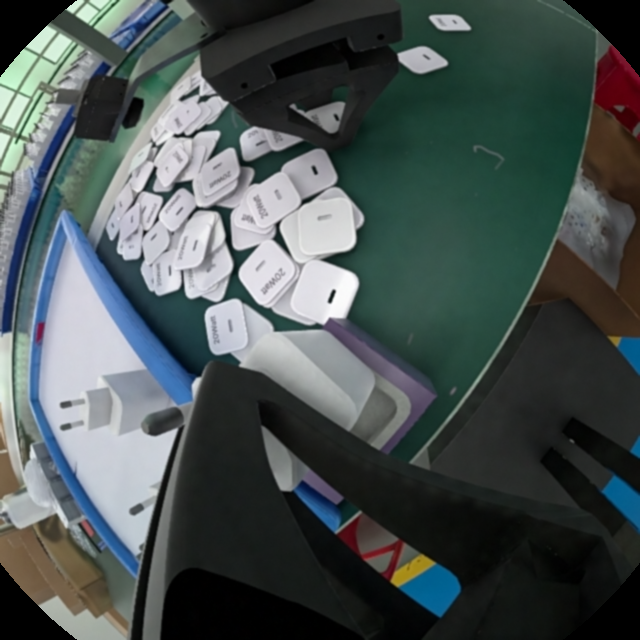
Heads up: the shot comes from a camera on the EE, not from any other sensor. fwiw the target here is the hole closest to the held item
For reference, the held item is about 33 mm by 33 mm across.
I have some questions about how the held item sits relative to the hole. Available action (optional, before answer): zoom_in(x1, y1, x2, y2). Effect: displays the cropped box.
zoom_in(180, 160, 490, 470)
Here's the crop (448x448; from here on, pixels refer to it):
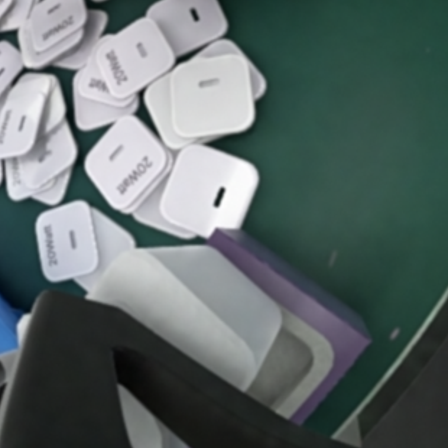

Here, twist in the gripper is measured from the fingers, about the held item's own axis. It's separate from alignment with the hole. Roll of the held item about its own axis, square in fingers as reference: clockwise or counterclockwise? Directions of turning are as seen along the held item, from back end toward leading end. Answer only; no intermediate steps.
clockwise

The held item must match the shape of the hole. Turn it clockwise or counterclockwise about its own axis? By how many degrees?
counterclockwise, 6°

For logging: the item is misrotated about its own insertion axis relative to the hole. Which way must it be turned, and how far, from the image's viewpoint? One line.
counterclockwise 6 degrees

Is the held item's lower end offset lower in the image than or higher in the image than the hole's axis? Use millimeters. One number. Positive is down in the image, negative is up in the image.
-13.8
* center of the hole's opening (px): [236, 365]
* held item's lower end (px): [208, 319]
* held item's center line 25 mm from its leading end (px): [176, 340]
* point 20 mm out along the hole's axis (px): [218, 390]
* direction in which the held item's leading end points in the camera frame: [0.29, 0.02, 0.96]
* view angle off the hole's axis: 22°
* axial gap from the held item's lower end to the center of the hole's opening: 2.0 mm
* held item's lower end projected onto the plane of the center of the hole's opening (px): [210, 317]
